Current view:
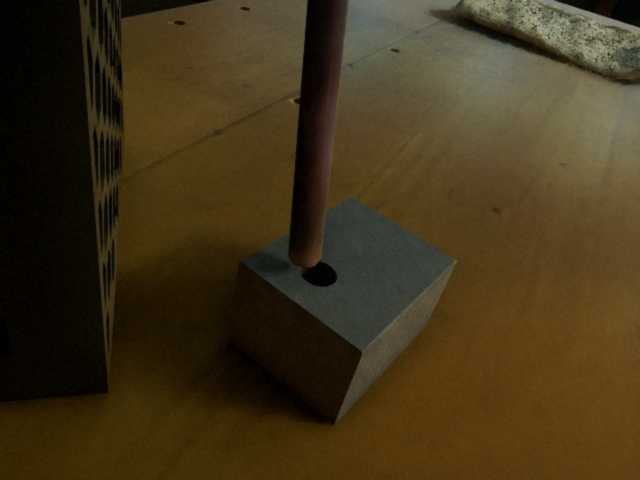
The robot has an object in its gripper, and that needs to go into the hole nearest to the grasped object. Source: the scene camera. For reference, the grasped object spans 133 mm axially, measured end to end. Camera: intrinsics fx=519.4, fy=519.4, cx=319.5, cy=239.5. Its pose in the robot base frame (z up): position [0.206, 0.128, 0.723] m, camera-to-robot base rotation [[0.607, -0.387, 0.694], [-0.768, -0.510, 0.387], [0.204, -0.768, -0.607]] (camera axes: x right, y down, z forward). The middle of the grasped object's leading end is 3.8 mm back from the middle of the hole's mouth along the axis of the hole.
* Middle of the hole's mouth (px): (318, 273)
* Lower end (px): (303, 261)
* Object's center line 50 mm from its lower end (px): (320, 75)
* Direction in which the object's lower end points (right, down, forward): [-0.09, 0.89, 0.44]
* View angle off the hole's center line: 49°
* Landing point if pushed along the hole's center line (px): (301, 272)
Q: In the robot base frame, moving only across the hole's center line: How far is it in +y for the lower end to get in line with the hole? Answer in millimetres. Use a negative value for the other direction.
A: -3.5
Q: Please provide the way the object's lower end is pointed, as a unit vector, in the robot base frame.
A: [-0.10, -0.21, -0.97]
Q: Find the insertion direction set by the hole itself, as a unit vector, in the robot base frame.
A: [0.00, 0.00, -1.00]
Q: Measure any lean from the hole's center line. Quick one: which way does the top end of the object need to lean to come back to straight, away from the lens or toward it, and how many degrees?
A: Toward the lens, 11°
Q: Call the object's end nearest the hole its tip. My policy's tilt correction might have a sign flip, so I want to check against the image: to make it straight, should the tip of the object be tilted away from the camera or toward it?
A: The tip should be tilted away from the camera.
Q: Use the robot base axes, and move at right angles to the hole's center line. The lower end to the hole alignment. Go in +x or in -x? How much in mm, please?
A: +x, 3.5 mm
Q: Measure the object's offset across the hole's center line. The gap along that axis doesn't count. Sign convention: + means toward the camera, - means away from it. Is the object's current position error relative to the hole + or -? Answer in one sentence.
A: The error is +.
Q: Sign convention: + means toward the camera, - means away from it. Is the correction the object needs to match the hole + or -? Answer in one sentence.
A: The correction is -.
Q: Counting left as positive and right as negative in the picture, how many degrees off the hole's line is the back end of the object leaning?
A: 8°
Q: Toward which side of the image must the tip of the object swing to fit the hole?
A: Left
